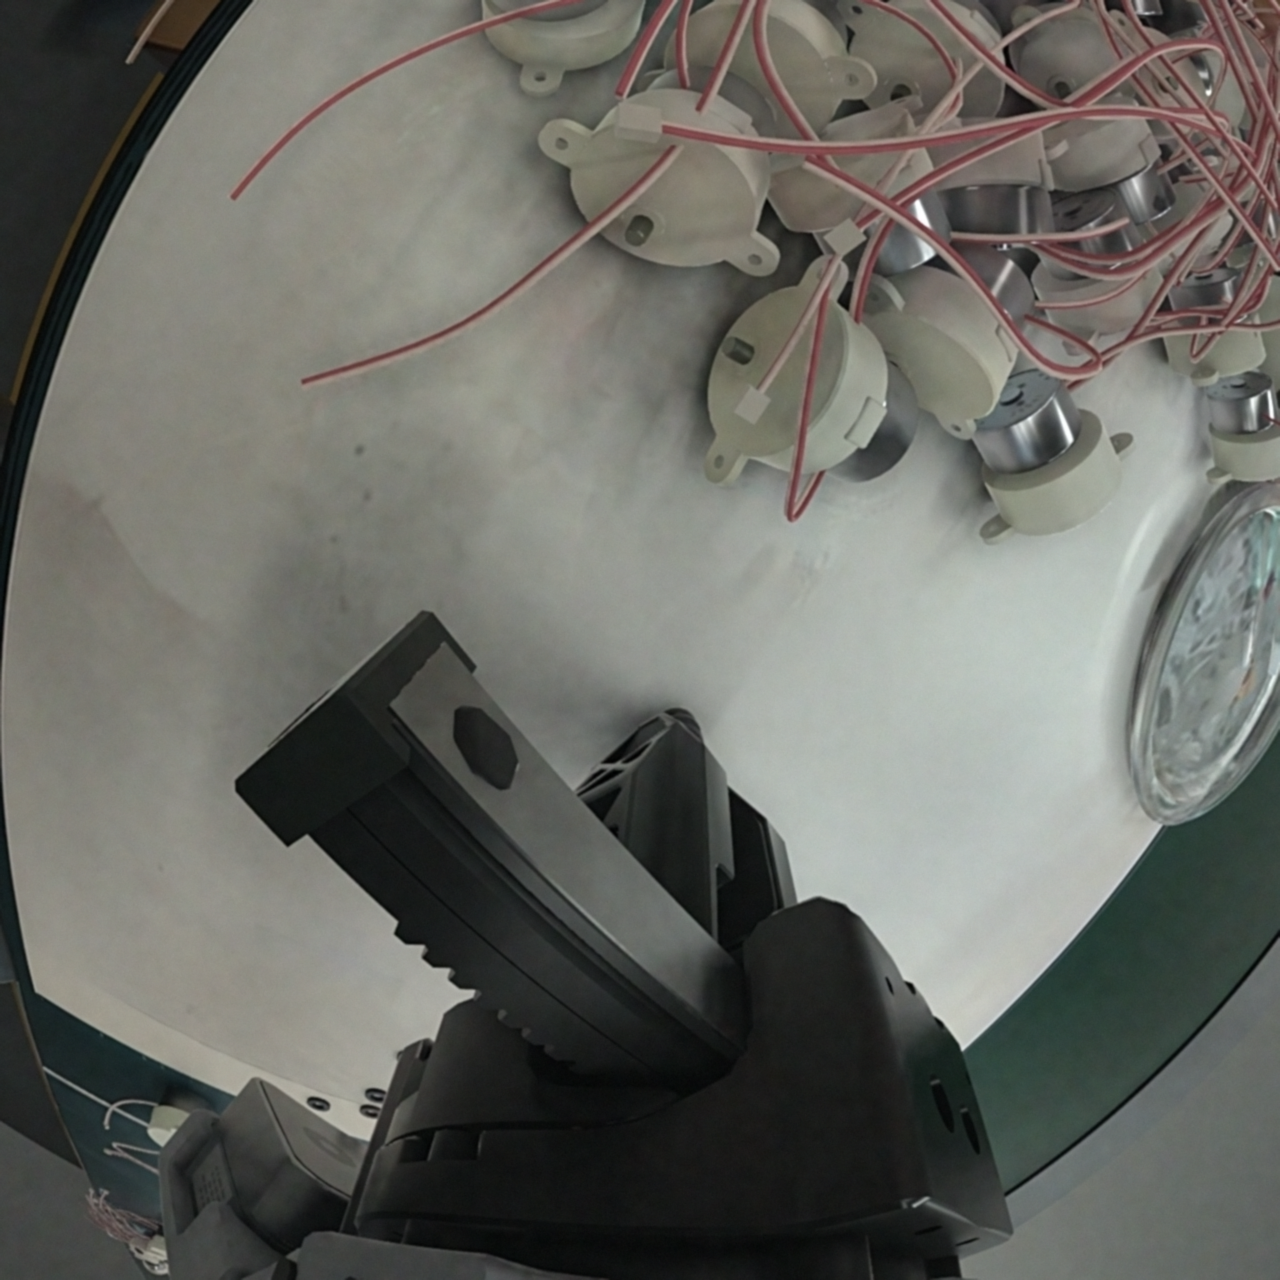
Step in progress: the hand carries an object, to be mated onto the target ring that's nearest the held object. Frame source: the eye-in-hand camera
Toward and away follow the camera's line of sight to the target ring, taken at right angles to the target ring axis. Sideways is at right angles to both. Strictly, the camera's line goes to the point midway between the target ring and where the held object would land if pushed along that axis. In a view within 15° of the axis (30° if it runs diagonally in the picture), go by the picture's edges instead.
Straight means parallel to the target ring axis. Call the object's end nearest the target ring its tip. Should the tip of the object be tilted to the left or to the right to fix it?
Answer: The tip should be tilted to the left.

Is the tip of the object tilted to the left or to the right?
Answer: The tip is tilted to the right.
